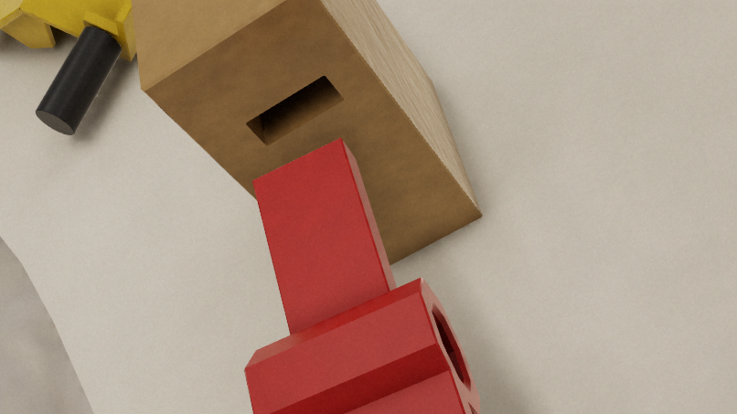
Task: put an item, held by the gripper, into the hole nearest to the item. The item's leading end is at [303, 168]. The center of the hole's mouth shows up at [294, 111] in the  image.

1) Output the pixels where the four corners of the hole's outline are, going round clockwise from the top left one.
[245, 123], [324, 74], [344, 99], [266, 146]

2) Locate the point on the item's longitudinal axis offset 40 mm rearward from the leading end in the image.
[356, 353]

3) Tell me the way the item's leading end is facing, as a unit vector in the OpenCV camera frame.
[-0.23, -0.82, 0.53]

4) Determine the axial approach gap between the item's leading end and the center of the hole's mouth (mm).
23 mm

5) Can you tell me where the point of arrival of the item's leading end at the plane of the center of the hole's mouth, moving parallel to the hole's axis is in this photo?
[283, 86]

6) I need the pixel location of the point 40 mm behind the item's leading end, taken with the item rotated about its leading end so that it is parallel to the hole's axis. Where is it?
[345, 343]

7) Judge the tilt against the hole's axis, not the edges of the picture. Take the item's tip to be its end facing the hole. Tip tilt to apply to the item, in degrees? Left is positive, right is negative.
-2°

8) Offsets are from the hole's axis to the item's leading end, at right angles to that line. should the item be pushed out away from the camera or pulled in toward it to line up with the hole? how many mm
pushed out away from the camera, 7 mm

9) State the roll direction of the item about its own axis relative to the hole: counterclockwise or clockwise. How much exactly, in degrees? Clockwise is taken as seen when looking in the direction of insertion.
clockwise, 6°

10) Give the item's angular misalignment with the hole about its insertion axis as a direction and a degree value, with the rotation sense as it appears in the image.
clockwise 6 deg

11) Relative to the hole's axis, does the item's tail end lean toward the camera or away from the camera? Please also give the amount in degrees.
away, 5°

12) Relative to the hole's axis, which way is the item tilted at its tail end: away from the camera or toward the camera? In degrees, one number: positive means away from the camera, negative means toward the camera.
5
